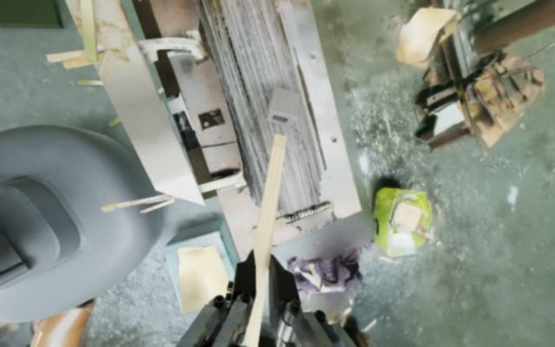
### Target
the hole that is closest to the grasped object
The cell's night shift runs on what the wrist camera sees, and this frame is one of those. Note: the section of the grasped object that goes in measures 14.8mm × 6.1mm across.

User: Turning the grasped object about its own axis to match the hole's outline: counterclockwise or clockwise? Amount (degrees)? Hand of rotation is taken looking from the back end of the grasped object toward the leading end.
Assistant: Can't tell exactly from this view: somewhere between 23 degrees clockwise and 11 degrees counterclockwise. A closer look or another angle would help.
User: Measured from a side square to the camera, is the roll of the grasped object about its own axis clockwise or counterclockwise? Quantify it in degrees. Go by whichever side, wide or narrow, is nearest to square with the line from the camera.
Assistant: Hard to tell from this view: somewhere between 20 degrees clockwise and 14 degrees counterclockwise. I'd look again from closer, or from another side.
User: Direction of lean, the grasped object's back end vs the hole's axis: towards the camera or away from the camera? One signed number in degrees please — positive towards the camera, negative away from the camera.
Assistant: 12
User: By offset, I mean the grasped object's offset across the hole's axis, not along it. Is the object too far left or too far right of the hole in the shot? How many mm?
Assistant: Right, 4 mm
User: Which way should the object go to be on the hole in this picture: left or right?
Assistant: left
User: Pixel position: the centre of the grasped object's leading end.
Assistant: (280, 136)
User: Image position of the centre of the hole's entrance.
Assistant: (279, 119)
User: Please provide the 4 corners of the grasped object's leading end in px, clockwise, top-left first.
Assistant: (274, 133), (286, 136), (285, 139), (273, 136)
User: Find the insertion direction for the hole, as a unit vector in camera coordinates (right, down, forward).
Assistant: [0.15, -0.93, 0.32]
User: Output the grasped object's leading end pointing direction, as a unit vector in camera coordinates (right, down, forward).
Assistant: [0.13, -0.85, 0.51]
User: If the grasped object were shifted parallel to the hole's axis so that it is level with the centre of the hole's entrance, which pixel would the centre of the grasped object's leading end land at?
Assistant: (283, 116)
